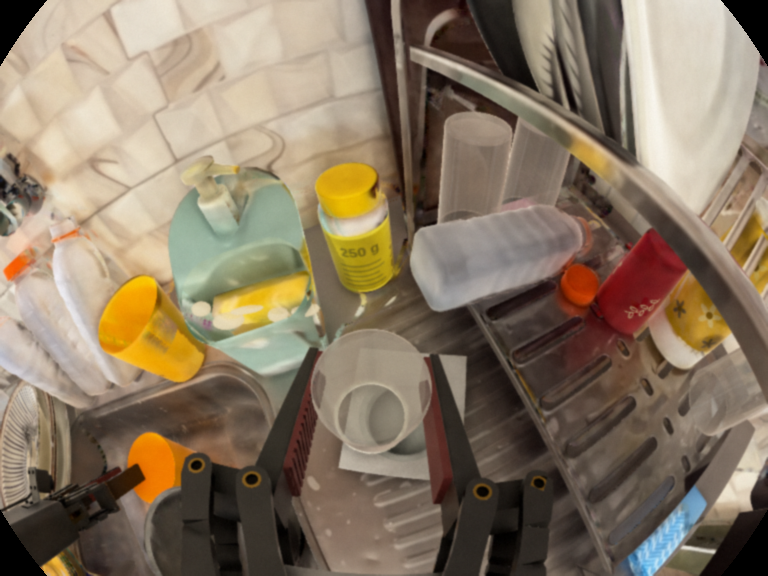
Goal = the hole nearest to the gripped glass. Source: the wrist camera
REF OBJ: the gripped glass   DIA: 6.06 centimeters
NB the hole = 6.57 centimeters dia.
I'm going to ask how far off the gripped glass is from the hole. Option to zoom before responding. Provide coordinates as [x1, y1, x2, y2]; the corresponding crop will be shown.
[260, 290, 470, 500]
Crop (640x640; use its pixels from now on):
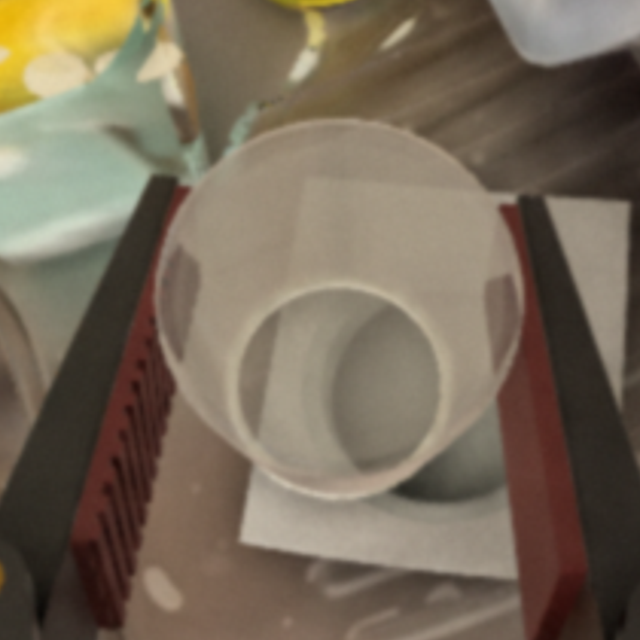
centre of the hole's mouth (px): (442, 384)
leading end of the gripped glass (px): (339, 385)
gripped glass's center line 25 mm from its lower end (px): (339, 374)
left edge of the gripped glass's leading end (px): (224, 382)
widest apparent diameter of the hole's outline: 243 px
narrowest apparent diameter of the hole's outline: 231 px

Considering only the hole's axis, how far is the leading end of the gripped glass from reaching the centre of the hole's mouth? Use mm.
Can't tell exactly from nearly end-on: probably 0 to 24 mm. A look from the side would help.
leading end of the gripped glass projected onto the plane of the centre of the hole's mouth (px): (344, 391)

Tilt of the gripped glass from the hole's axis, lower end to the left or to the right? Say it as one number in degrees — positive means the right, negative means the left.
-7

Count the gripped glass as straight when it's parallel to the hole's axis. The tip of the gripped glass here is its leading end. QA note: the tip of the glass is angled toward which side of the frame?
Left

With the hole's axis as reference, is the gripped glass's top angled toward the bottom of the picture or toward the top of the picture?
down

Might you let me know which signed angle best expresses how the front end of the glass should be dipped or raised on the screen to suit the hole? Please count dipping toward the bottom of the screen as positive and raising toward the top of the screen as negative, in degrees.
+5°

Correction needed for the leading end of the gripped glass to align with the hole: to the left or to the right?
right

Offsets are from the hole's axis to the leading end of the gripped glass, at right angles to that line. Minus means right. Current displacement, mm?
26.5 mm
